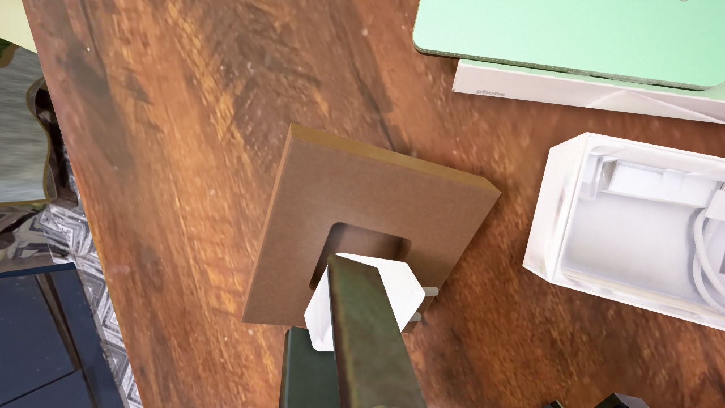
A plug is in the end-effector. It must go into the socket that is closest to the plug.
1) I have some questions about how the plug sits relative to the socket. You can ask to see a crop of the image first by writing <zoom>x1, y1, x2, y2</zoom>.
<zoom>250, 160, 450, 360</zoom>
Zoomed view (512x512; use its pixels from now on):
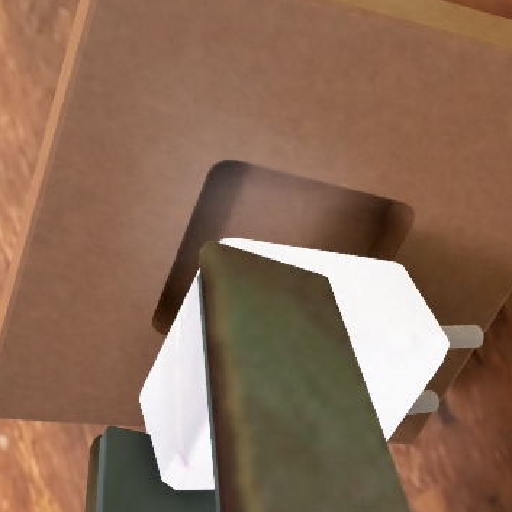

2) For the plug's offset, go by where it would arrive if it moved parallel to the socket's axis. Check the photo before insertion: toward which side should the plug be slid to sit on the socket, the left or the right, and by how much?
The right, 5 mm

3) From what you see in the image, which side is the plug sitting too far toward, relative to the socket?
The left
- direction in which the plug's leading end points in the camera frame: [-0.32, -0.57, 0.75]
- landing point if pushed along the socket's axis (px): (258, 276)
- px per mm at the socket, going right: 4.8
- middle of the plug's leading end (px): (270, 327)
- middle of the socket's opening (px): (283, 270)

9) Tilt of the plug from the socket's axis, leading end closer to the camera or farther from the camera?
closer
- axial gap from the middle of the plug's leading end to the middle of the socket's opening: 14 mm
